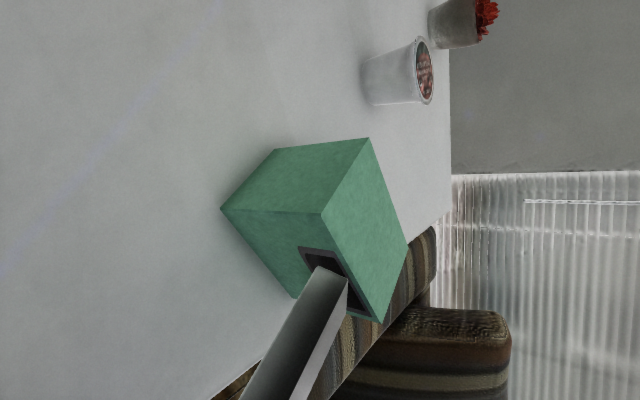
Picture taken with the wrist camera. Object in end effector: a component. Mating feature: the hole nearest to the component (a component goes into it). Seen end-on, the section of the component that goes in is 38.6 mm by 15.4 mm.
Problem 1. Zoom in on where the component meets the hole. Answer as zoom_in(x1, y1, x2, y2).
zoom_in(190, 150, 440, 400)
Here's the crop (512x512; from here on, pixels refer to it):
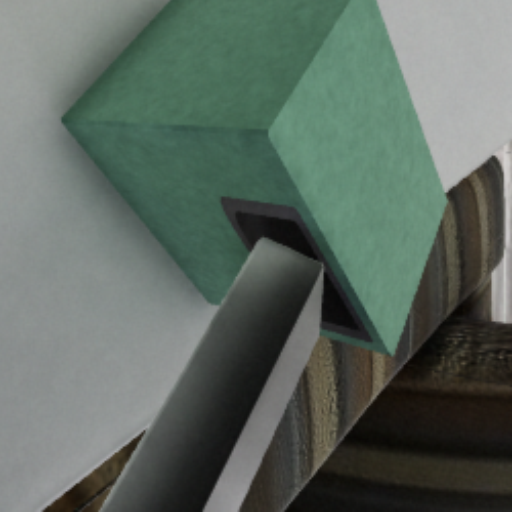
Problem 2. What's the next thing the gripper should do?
Twist the component 24 degrees anticlockwise, as seen from its tail end. Then slide it straight in.
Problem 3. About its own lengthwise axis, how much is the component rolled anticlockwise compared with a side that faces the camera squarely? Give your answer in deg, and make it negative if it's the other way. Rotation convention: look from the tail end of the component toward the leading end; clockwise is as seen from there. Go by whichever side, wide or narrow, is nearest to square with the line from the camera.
+11
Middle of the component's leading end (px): (291, 286)
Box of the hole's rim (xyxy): [226, 209, 361, 331]
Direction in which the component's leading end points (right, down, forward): [0.47, -0.69, 0.55]
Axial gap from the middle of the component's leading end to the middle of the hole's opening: 0.0032 m
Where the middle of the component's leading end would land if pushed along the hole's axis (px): (297, 273)
